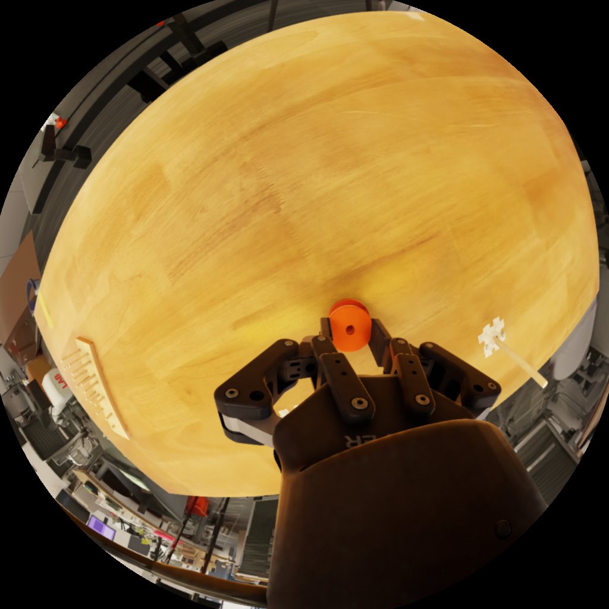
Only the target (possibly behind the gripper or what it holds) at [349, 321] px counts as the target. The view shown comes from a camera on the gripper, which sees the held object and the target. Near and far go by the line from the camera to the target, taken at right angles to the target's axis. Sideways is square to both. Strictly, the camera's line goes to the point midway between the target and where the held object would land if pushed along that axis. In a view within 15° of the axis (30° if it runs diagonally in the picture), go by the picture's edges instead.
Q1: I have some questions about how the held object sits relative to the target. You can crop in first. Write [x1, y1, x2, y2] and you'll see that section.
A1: [280, 260, 380, 360]
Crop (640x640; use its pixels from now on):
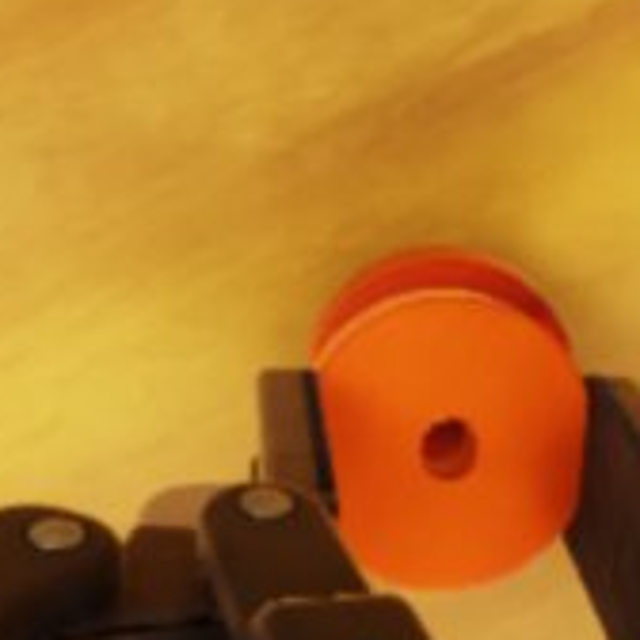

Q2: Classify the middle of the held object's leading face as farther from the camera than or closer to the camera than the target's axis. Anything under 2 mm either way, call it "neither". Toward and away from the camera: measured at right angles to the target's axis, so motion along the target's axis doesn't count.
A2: neither

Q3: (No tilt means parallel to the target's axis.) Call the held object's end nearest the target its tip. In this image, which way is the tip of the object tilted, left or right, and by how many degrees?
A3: Left, 5 degrees

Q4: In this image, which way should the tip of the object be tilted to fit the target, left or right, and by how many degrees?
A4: Right, 5 degrees

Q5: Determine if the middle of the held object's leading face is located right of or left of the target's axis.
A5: left

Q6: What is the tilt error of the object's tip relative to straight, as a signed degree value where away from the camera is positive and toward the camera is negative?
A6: +9°

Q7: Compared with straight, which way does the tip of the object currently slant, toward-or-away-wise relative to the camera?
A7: Away from the camera

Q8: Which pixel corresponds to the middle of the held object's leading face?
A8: [436, 433]

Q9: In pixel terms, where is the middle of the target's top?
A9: [444, 394]

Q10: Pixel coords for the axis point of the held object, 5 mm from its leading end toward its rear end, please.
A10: [443, 441]

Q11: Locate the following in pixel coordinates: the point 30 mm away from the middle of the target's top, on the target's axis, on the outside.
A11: [483, 486]

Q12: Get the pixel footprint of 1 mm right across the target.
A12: 7.5

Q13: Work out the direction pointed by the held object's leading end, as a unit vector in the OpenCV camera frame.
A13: [0.03, -0.09, 1.00]

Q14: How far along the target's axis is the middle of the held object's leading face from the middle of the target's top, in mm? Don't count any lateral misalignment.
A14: 11 mm

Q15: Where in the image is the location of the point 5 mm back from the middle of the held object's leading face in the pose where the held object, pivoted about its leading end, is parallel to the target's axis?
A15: [442, 448]

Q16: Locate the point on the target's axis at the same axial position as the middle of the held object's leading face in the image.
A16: [457, 424]

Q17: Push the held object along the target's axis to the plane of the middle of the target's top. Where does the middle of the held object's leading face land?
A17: [424, 402]
